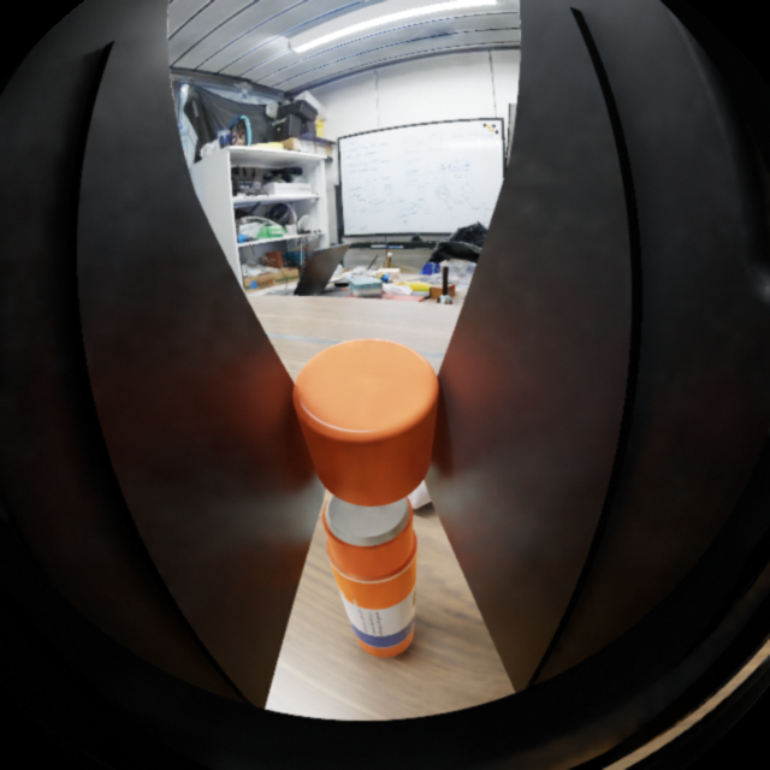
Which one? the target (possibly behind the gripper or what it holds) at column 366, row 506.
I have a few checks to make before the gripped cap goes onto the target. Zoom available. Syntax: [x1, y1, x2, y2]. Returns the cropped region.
[170, 350, 480, 660]
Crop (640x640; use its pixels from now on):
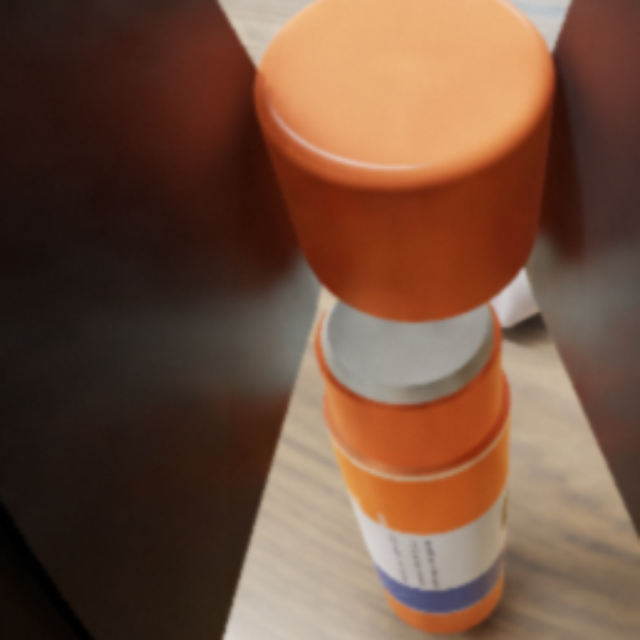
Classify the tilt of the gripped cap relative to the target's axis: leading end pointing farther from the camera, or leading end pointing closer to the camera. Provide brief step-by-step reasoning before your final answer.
If it were straight, the gripped cap would be seen about 51° from end-on
It's seen about 35° from end-on
Its top leans 51 - 35 = 16° closer to the camera, so its leading end points farther from the camera
Answer: farther
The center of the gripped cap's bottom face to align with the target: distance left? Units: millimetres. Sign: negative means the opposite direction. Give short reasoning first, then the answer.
Leading end at (417, 215), target at (406, 322)
Gap along the axis ≈ 17.8 mm
Pushed straight on, it lands at (427, 320)
Its miss has a component of 21.9 px right
Scale that way ≈ 7.74 px/mm
Offset = 21.9 / 7.74 = 2.8 mm
Answer: 2.8
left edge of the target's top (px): (318, 330)
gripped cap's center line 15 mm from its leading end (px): (408, 127)
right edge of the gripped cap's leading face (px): (535, 200)
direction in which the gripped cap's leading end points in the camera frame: [0.03, 0.72, 0.69]
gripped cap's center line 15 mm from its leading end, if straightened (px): (407, 101)
